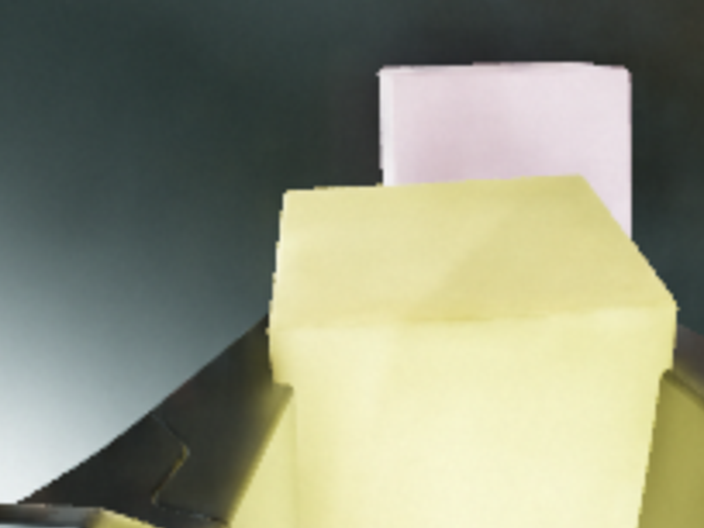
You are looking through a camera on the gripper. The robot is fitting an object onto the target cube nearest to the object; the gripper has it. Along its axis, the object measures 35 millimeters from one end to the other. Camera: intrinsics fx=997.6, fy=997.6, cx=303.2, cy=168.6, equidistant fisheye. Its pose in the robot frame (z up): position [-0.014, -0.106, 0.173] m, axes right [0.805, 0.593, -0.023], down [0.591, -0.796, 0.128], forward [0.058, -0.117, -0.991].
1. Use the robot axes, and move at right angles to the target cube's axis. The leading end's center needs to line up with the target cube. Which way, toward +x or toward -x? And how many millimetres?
+x, 4.0 mm
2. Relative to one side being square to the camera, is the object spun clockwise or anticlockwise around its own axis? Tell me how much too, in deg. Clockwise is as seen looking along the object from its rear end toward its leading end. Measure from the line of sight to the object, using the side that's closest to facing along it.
Clockwise, 10.2 degrees
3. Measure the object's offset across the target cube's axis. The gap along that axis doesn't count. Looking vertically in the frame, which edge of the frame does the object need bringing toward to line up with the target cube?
The top edge
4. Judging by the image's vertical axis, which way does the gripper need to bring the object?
Up
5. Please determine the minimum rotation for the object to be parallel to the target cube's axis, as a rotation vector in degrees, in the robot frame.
[-9, -6, 0]
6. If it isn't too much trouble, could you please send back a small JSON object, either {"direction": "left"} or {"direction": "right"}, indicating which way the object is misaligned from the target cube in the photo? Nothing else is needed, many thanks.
{"direction": "left"}
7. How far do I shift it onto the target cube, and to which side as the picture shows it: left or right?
13.4 mm to the right
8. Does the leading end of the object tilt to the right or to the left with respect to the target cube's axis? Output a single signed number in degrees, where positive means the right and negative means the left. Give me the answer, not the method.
0.2
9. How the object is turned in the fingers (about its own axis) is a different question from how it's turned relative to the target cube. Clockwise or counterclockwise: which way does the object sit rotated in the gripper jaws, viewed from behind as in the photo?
Counterclockwise
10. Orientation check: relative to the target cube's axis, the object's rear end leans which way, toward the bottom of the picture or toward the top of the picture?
Down
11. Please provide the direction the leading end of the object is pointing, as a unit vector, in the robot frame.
[-0.11, 0.15, -0.98]
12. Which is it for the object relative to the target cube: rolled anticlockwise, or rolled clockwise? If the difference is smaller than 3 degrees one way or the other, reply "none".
none
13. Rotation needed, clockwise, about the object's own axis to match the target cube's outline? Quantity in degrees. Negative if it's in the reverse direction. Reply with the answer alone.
1.1
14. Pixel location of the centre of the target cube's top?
(516, 193)
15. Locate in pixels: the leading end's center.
(438, 314)
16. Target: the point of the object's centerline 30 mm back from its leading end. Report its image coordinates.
(468, 455)
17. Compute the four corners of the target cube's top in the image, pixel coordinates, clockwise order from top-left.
(389, 73), (631, 65), (631, 305), (397, 319)
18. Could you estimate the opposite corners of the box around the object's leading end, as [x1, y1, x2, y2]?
[283, 171, 583, 440]
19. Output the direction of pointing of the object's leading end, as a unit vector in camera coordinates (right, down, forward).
[0.03, -0.31, 0.95]
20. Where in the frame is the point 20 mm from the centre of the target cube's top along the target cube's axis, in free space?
(546, 218)
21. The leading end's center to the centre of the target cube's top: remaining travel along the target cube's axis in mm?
Hard to tell from nearly end-on: about 19 to 35 mm. A look from the side would settle it.
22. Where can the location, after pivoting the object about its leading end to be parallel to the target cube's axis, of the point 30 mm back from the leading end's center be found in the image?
(473, 401)
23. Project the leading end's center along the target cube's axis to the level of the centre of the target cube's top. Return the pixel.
(421, 272)
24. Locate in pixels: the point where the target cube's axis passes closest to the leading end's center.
(550, 221)
